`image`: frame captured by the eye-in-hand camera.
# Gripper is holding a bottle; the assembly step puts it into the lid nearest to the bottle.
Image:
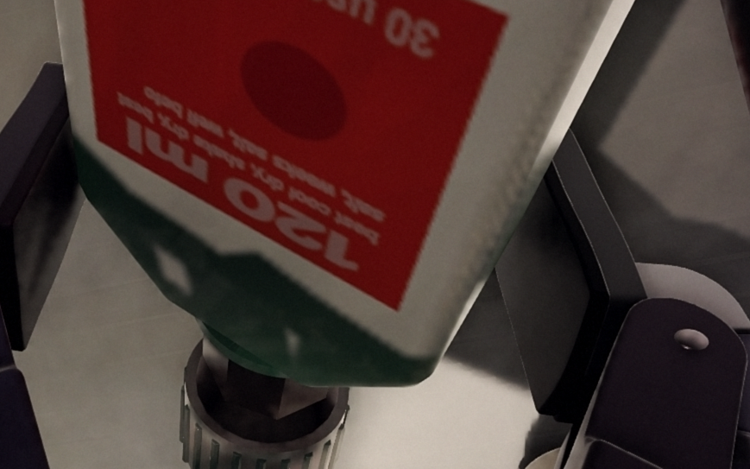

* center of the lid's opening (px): (267, 379)
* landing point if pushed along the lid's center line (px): (269, 372)
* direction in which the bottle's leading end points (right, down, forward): [-0.07, 0.68, 0.73]
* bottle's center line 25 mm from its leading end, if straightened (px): (285, 256)
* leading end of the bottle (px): (271, 352)
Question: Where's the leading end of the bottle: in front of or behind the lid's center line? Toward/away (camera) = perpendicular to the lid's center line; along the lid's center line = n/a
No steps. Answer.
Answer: behind
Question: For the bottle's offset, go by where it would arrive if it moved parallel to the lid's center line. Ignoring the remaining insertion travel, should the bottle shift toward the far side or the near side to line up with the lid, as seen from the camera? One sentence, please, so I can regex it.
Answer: It should shift toward the near side.
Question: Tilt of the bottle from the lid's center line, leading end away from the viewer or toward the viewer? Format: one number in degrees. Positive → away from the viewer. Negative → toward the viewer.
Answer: 10
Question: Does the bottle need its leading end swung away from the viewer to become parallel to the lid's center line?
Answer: no
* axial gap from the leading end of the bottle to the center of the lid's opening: 5.7 mm
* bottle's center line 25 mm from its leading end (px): (285, 277)
